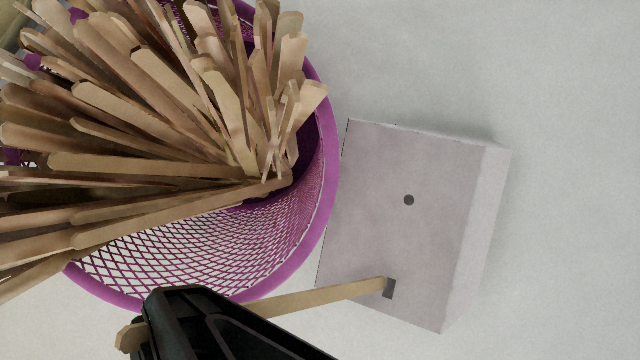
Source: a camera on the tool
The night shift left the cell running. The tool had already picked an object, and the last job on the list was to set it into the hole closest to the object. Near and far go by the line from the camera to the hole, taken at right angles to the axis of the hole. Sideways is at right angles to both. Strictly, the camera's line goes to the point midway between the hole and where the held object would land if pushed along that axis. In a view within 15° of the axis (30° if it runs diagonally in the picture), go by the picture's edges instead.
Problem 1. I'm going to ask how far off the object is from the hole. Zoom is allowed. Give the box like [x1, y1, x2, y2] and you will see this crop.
[340, 220, 440, 320]
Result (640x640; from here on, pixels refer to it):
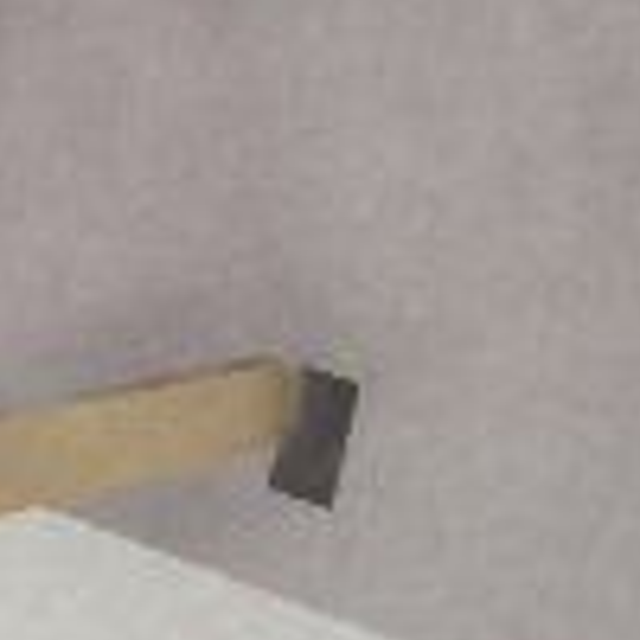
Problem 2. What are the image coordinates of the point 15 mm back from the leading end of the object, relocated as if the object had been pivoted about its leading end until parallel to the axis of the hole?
(162, 458)
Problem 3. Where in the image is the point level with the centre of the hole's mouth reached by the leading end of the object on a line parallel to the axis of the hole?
(295, 390)
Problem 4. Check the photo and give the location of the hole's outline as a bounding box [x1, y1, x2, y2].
[267, 361, 360, 511]
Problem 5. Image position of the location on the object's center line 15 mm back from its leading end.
(151, 427)
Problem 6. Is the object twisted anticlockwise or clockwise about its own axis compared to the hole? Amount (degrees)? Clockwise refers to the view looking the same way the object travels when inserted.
2° anticlockwise
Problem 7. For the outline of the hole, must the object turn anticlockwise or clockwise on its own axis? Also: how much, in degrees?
2° clockwise
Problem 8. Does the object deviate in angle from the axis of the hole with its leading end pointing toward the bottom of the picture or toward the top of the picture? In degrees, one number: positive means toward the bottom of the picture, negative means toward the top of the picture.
6
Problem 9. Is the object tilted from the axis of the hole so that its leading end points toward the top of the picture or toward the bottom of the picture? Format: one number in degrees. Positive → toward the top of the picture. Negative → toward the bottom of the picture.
-6
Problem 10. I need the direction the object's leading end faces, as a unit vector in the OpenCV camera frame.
[0.51, 0.06, 0.86]
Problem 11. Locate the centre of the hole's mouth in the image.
(313, 436)
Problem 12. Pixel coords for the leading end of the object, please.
(278, 399)
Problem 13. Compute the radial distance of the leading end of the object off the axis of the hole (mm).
2.5
